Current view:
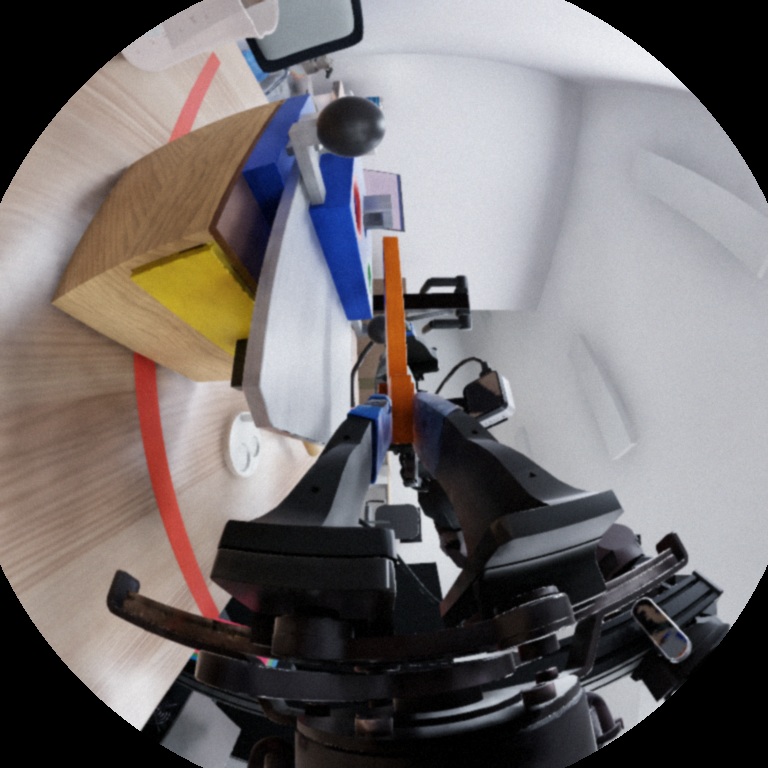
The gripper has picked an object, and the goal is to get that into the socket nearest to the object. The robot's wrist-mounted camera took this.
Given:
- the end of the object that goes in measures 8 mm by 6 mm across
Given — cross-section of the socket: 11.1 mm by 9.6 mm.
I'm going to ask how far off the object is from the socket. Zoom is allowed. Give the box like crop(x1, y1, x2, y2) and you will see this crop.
crop(340, 190, 440, 290)
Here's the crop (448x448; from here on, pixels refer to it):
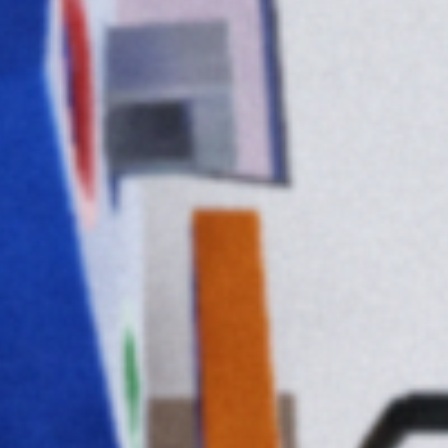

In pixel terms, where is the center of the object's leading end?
(224,218)

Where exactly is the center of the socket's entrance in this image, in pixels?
(141,133)

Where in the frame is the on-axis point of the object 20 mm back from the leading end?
(231,356)

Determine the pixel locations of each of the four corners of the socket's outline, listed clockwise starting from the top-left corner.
(92,109), (184,102), (189,157), (101,164)

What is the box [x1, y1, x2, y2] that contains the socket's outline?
[92, 102, 189, 164]

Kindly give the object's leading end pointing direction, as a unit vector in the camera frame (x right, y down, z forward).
[-0.03, -0.99, 0.16]

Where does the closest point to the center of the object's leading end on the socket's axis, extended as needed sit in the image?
(142,222)

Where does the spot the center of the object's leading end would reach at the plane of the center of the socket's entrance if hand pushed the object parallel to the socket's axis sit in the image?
(219,130)

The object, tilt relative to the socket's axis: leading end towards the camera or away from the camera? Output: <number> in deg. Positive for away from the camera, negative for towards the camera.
-7

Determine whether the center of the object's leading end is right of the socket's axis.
yes

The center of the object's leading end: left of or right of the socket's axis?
right
